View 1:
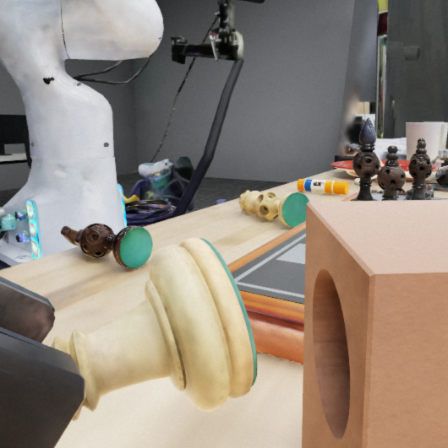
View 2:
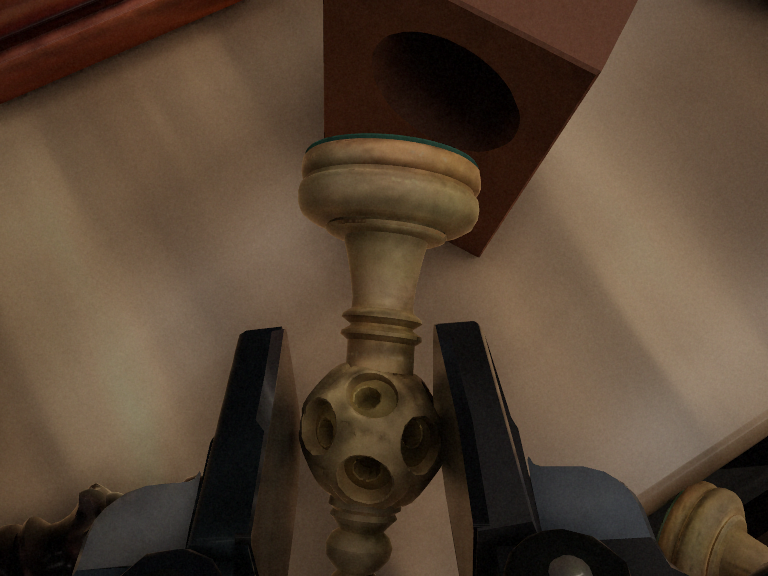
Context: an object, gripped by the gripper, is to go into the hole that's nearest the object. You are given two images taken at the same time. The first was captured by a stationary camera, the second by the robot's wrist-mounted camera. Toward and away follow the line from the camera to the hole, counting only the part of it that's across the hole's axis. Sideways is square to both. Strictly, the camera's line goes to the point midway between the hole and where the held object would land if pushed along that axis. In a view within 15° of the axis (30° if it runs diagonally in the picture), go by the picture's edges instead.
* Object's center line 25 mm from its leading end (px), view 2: (378, 322)
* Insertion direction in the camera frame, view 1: [1.00, -0.01, 0.07]
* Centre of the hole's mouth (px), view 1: (327, 347)
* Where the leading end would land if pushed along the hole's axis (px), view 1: (328, 306)
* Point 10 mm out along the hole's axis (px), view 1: (275, 349)
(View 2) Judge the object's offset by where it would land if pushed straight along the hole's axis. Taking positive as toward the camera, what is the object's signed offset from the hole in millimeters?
+8.0 mm
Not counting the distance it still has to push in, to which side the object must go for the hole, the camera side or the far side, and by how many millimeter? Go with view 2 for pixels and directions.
To the far side, 8.0 mm.
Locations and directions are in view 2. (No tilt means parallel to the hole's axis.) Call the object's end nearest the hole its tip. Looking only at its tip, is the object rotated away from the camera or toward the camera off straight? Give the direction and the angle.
Toward the camera, 7°
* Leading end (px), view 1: (223, 310)
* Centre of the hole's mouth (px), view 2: (442, 96)
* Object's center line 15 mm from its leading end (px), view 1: (143, 343)
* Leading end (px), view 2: (391, 162)
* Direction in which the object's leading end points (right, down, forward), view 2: [0.08, -0.99, 0.12]
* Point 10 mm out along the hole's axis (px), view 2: (416, 140)
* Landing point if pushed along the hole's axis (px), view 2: (448, 68)
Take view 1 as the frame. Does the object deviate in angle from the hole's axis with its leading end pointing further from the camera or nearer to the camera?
Further
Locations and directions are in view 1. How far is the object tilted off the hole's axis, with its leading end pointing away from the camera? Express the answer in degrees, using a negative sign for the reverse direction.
+17
